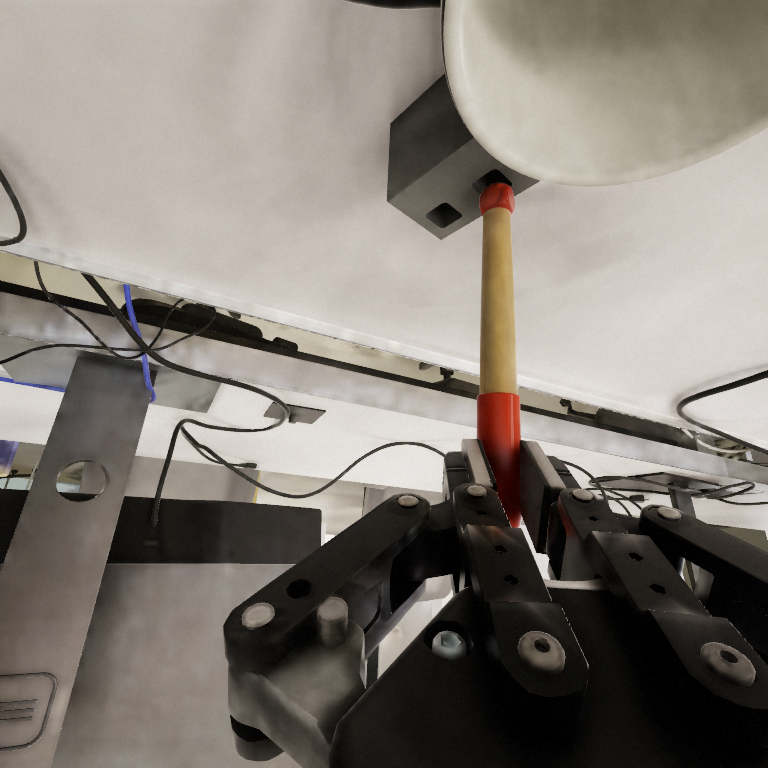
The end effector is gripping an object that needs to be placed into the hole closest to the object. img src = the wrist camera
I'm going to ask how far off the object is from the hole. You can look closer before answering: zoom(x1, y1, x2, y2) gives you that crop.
zoom(420, 150, 570, 300)
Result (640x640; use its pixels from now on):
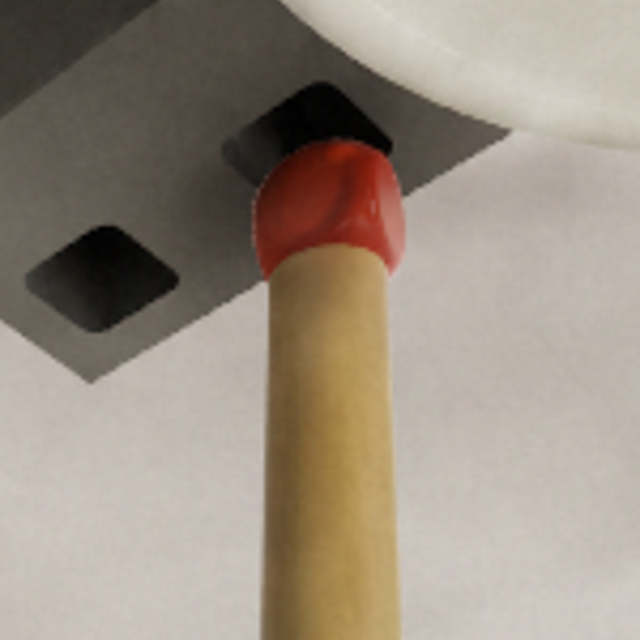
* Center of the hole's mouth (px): [306, 149]
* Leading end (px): [329, 166]
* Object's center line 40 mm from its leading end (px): [331, 552]
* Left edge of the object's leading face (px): [267, 173]
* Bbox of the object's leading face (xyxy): [267, 126, 391, 203]
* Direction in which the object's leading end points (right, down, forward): [0.05, -0.98, 0.21]
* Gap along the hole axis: 2.4 mm
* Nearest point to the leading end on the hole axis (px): [307, 169]
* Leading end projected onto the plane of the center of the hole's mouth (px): [328, 146]

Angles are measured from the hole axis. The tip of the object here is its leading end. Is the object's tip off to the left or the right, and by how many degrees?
The right, 3°

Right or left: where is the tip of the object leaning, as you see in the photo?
right

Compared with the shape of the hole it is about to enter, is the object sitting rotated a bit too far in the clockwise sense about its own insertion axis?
Yes

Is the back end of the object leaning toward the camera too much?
No
